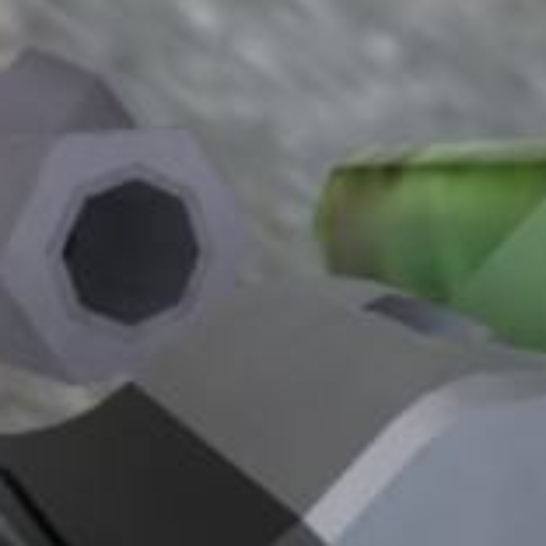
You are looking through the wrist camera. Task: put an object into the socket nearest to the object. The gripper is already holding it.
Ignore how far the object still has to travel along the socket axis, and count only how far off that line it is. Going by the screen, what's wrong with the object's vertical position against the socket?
It's high

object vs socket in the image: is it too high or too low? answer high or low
high

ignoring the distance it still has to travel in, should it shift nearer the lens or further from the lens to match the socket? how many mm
nearer the lens, 3.6 mm

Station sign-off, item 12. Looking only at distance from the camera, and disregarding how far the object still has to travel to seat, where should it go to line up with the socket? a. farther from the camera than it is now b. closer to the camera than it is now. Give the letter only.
b

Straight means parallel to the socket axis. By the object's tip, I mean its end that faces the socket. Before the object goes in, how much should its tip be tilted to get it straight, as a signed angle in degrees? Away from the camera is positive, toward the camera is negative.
+4°

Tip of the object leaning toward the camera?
Yes

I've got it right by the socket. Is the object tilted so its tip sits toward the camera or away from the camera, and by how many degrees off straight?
Tip toward the camera, 4°
